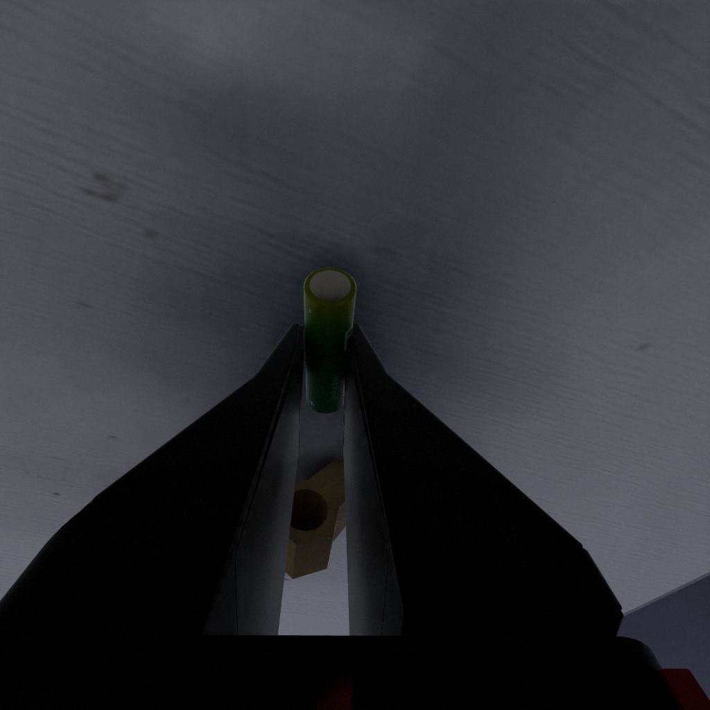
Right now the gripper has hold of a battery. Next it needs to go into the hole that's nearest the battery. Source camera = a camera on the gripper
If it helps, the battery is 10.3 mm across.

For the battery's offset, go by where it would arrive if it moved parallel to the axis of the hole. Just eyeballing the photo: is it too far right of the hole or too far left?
It's too far right.

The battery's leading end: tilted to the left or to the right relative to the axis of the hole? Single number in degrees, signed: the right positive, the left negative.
3

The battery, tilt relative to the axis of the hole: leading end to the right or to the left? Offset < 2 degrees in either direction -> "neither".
right
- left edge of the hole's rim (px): (282, 507)

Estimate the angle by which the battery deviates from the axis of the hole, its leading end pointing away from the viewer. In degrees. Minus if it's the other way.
12

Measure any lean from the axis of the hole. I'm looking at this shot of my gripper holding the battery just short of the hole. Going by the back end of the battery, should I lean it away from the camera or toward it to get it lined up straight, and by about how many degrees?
Away from the camera, 12°
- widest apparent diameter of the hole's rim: 45 px
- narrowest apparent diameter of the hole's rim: 41 px
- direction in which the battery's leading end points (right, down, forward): [-0.07, 0.57, 0.82]
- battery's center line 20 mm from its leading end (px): (327, 356)
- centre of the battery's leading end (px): (325, 399)

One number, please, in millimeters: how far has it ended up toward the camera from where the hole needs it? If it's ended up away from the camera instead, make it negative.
-6.7 mm

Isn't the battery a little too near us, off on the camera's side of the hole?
No
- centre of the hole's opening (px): (305, 509)
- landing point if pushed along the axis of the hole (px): (314, 491)
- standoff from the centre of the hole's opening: 45.4 mm
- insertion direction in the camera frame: [-0.12, 0.72, 0.68]
